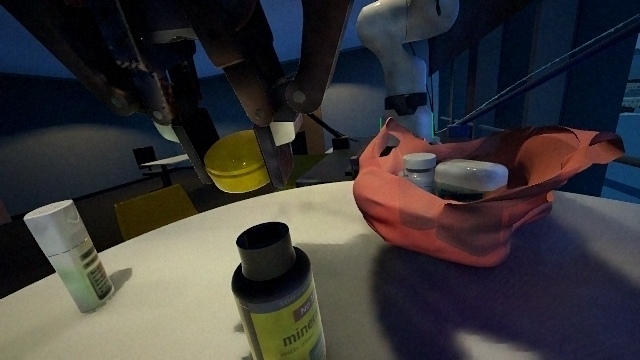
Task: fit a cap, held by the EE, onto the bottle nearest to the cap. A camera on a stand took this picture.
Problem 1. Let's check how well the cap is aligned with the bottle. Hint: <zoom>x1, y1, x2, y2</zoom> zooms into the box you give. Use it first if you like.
<zoom>200, 130, 350, 280</zoom>
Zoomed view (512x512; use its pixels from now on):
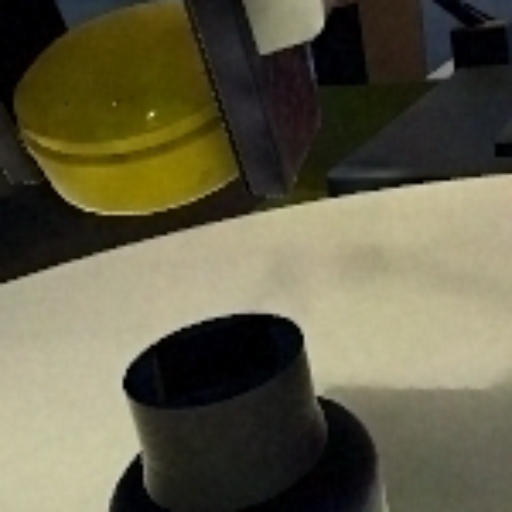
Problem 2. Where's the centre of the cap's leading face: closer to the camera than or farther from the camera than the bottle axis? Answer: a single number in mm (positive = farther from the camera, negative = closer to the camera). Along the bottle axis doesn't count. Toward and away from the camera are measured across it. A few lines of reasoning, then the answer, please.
Bottom at [165, 131], bottle at [215, 355]
Gap along the axis ≈ 39.2 mm
Pushed straight on, it lands at [212, 331]
Its miss has a component of 23.6 px farther from the camera
Scale that way ≈ 2.46 px/mm
Offset = 23.6 / 2.46 = 9.6 mm
So: 9.6
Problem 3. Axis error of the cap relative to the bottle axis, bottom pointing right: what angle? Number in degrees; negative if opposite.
8
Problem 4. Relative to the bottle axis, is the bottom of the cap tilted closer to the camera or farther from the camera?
farther
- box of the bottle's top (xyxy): [122, 311, 303, 409]
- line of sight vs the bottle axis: 63°
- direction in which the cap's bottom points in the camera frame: [0.11, 0.73, 0.68]
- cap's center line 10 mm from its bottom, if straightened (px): [151, 74]
